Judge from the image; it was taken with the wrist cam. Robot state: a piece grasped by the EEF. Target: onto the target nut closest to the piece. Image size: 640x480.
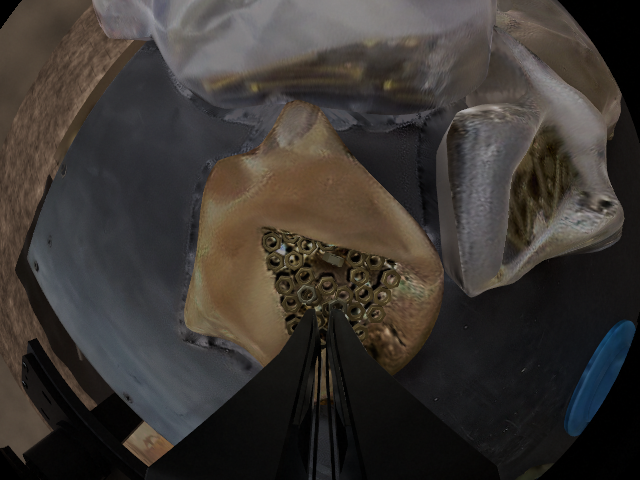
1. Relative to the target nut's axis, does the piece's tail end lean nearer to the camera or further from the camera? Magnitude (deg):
Unclear from this view: somewhere between 31° nearer and 1° nearer. A closer look or another angle would help.
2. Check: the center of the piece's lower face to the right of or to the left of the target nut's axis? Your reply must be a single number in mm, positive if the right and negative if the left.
3.2
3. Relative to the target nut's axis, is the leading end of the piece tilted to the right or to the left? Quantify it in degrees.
Unclear from this view: somewhere between 6° left and 22° right. I'd look again from closer, or from another side.
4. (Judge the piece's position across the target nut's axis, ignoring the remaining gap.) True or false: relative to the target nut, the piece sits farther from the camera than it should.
True
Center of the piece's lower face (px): (322, 336)
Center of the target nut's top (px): (315, 321)
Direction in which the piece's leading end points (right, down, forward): [0.01, 0.10, 0.99]
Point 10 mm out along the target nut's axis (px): (314, 329)
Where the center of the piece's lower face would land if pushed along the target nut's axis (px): (322, 326)
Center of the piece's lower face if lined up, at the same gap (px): (314, 331)
